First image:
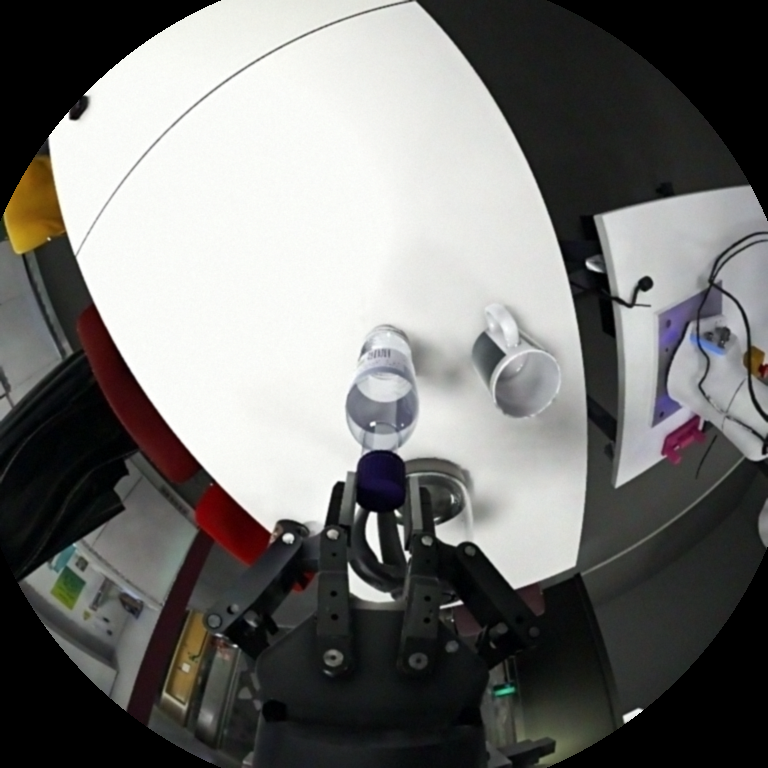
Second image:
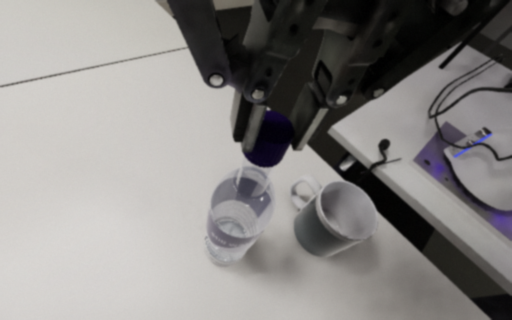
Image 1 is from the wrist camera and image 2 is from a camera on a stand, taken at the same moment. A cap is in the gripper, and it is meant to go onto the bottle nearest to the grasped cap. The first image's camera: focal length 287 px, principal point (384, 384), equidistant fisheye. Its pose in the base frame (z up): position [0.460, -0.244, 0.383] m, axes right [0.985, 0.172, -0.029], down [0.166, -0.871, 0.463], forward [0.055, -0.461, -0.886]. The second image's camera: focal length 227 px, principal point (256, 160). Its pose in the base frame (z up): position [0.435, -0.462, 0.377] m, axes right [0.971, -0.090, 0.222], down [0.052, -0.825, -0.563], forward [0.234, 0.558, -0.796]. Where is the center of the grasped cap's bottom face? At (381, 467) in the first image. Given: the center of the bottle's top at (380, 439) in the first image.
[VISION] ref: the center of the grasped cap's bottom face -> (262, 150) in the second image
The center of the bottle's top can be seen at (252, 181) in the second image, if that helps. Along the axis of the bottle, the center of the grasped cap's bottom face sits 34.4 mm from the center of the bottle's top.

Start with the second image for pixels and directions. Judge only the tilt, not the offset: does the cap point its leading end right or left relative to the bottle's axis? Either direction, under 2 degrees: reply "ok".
ok

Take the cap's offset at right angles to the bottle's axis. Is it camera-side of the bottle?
No.

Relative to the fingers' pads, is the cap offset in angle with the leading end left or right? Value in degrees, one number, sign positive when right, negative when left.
0
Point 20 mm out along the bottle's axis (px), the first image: (379, 458)
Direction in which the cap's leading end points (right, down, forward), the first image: [0.02, -0.45, 0.89]
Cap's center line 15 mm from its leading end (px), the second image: (268, 136)
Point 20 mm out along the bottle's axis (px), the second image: (257, 168)
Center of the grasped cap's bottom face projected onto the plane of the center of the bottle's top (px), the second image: (252, 175)
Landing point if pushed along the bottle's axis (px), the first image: (382, 433)

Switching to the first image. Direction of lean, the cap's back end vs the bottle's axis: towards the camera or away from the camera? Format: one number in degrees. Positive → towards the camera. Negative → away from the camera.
1
